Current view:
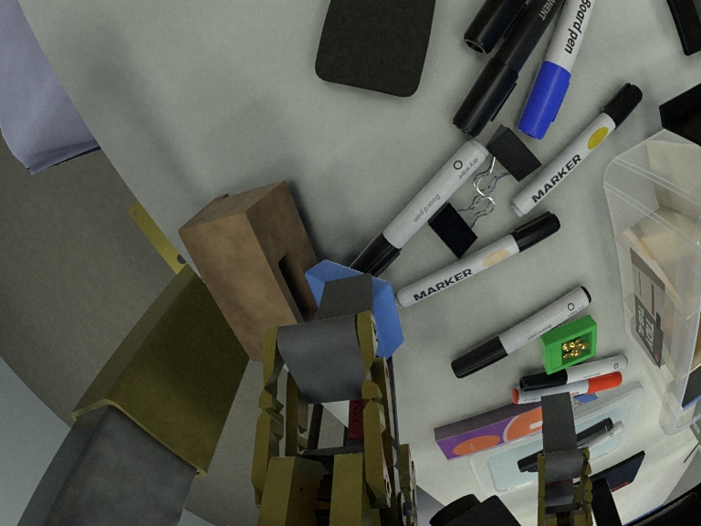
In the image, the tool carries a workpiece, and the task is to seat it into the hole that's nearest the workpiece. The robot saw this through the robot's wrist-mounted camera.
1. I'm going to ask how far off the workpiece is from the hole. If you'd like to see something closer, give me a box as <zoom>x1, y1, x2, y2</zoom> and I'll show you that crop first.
<zoom>190, 190, 390, 390</zoom>
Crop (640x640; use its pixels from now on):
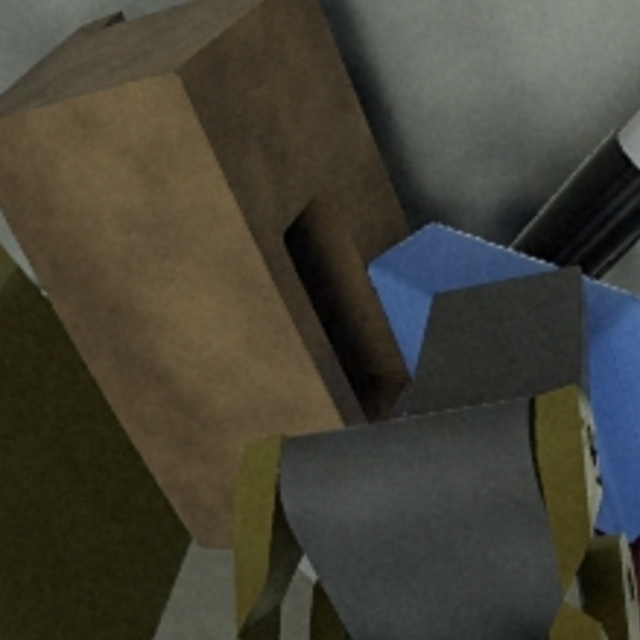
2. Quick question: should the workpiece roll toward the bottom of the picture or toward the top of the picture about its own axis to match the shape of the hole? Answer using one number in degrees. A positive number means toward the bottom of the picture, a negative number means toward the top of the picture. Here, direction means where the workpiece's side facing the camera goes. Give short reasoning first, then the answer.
Across its leading end, its midline runs from (399, 356) to (463, 308)
Matched to the hole, that would run from (398, 355) to (463, 308)
So it's rolled about 1° toward the bottom of the picture
So: -1
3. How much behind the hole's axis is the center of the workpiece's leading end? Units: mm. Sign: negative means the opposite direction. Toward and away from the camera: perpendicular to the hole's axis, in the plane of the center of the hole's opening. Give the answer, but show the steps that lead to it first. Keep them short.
Leading end at (431, 331), hole at (350, 311)
Gap along the axis ≈ 6.5 mm
Pushed straight in, it lands at (402, 334)
Its miss has a component of 49.4 px away from the viewer
Scale that way ≈ 2.74 px/mm
Offset = 49.4 / 2.74 = 18.0 mm
So: 18.0
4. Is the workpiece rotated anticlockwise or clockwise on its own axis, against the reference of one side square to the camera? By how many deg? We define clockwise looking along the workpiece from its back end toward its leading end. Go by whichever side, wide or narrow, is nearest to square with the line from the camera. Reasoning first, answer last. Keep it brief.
Across its leading end, its midline runs from (399, 356) to (463, 308)
Square to the camera, that would run from (412, 371) to (450, 292)
So it's rolled about 35° clockwise
So: clockwise, 35 degrees
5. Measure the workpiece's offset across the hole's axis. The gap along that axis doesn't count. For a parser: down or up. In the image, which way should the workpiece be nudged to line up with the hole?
up
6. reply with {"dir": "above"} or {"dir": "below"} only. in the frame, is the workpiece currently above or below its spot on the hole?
{"dir": "below"}
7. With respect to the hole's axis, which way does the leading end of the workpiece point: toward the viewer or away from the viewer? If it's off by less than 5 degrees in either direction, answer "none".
away
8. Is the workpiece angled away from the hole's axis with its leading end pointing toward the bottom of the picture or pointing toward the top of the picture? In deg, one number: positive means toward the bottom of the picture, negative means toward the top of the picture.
-20
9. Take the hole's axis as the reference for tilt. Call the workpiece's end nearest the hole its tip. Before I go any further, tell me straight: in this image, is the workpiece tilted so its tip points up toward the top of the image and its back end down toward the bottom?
Yes
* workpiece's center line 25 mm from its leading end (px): (517, 372)
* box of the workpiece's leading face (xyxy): [362, 216, 492, 437]
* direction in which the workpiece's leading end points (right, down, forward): [-0.66, -0.23, 0.71]
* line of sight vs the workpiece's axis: 42 degrees
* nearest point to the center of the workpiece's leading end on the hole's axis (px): (381, 309)
